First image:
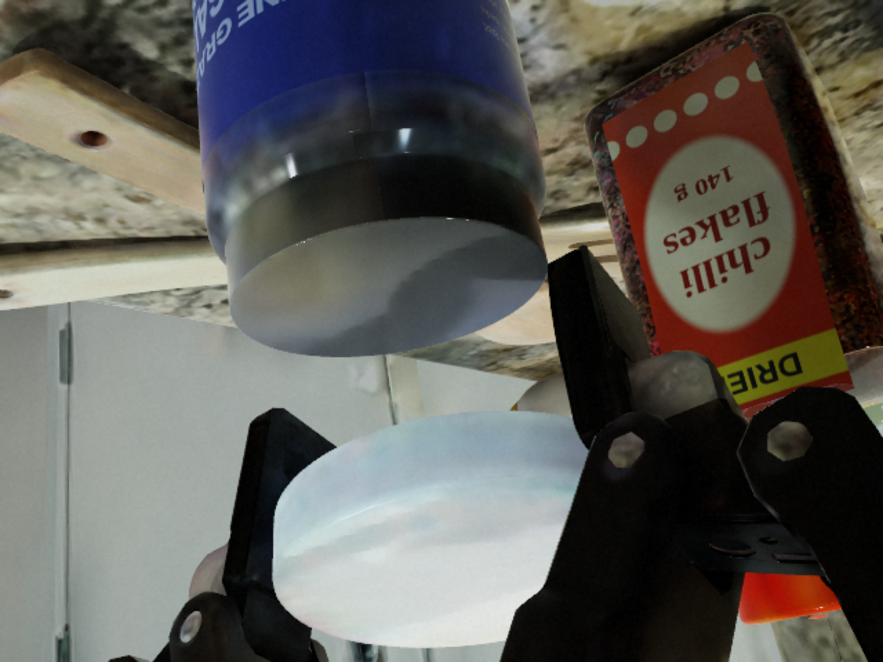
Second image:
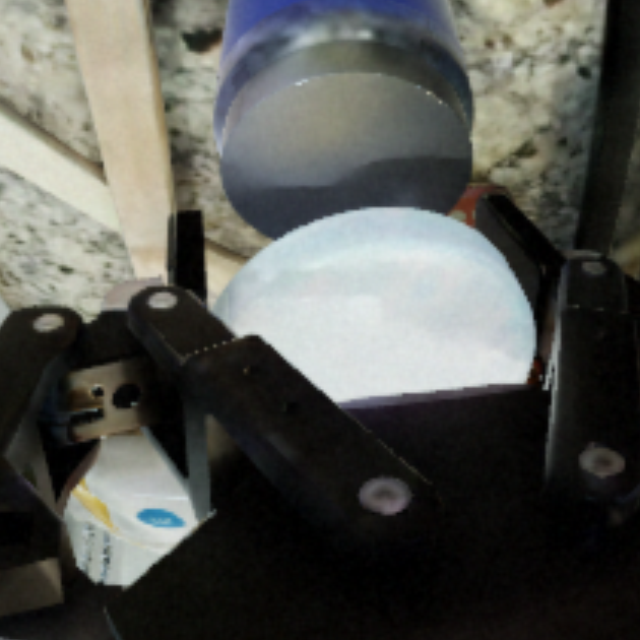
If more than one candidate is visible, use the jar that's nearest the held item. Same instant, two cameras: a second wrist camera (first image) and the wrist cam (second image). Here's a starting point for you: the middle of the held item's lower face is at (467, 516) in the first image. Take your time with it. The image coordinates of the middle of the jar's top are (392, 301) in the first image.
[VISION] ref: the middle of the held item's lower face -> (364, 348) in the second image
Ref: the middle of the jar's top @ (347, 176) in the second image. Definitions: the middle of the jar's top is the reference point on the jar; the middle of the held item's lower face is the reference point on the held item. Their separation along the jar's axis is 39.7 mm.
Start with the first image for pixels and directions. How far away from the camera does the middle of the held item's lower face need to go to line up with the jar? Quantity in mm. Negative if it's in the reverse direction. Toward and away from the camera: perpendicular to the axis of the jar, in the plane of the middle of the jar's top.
-6.2

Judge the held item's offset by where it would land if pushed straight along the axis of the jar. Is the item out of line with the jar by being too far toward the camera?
No

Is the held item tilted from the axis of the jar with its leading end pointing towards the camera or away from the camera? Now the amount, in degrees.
19° away

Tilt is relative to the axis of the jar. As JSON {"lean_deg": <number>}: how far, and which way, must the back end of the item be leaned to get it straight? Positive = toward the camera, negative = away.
{"lean_deg": -19}

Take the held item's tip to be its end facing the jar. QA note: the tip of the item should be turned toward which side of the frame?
Left

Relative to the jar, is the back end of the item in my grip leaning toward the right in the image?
No

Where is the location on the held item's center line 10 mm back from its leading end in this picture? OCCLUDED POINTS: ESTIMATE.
(474, 572)

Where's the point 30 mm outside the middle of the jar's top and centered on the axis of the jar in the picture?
(417, 461)

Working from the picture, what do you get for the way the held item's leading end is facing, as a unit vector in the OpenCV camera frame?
[-0.08, -0.77, 0.64]

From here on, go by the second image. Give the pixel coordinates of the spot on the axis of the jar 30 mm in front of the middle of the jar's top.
(354, 283)

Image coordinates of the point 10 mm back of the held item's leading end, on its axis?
(374, 381)

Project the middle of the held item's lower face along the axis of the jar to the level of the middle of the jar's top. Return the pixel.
(355, 203)

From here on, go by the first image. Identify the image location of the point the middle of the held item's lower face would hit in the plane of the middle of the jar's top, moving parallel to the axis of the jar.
(431, 307)

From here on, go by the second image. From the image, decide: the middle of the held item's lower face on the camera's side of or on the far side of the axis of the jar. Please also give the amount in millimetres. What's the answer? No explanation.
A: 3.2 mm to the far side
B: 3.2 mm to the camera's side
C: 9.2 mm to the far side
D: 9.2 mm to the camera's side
C

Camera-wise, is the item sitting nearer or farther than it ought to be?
farther
